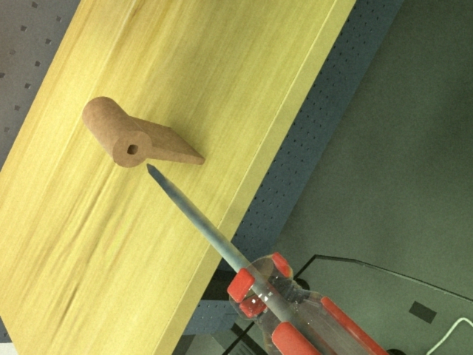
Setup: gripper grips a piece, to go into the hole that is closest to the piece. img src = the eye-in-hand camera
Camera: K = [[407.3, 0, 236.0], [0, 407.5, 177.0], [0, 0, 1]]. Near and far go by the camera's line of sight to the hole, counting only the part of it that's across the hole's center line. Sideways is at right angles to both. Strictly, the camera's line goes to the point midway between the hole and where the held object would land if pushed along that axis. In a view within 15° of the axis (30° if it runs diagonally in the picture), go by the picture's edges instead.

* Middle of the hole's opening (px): [132, 149]
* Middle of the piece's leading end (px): [147, 164]
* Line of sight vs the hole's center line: 38°
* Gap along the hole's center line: 19 mm
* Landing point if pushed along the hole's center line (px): [130, 145]
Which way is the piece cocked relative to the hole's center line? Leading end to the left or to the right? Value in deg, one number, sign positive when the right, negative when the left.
0
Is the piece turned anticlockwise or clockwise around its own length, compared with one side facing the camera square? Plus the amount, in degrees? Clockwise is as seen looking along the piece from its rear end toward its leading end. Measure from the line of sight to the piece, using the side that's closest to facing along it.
Hard to tell from this view: probably between 12° clockwise and 17° anticlockwise. A closer look or another angle would help.
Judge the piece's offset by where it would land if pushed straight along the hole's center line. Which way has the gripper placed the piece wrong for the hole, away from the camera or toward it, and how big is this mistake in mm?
Toward the camera, 3 mm.
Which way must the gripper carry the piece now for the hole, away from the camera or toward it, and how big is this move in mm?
Away from the camera, 3 mm.
